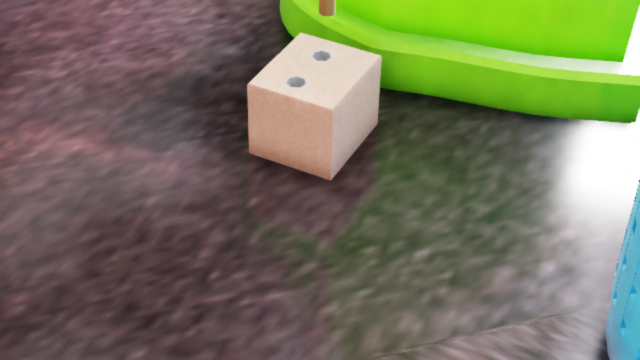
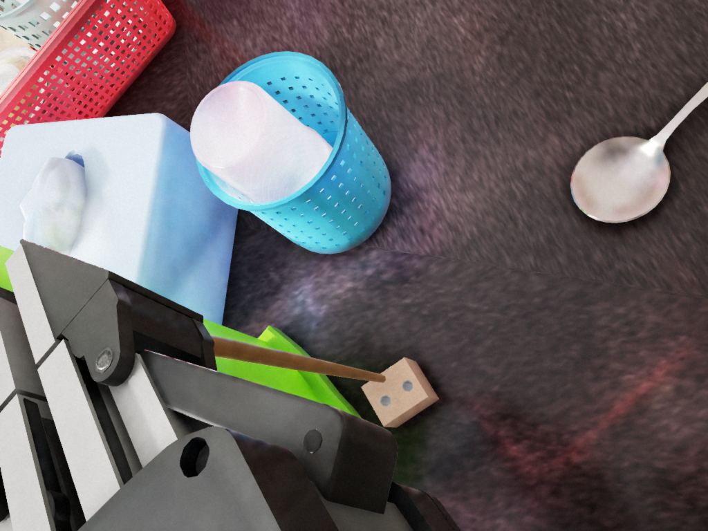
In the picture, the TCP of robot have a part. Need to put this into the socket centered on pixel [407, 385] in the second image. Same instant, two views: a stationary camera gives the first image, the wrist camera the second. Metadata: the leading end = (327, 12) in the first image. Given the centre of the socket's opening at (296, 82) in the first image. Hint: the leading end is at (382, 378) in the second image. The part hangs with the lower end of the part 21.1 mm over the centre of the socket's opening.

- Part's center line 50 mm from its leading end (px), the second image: (347, 372)
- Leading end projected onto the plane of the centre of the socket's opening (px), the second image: (394, 381)
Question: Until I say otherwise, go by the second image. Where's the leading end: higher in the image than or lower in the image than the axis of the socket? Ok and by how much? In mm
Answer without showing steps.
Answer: Higher, 0.4 mm
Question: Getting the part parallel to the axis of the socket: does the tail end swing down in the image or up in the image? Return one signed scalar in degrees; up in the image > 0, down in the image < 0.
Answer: 1
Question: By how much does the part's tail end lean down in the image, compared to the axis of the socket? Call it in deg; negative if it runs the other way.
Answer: 1
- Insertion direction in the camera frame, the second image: [0.36, 0.23, 0.90]
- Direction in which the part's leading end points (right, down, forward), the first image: [-0.02, 0.79, 0.61]
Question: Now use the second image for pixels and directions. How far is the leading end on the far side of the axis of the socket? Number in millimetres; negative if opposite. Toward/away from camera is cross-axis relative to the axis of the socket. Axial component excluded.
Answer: 8.4
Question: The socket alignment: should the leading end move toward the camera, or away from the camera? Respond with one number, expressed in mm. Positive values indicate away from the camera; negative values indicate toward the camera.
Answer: -8.4
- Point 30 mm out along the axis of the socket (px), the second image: (390, 381)
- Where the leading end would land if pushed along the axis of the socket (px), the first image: (325, 78)
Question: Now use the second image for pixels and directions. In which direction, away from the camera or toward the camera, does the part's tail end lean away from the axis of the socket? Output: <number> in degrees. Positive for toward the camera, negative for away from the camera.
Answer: 0
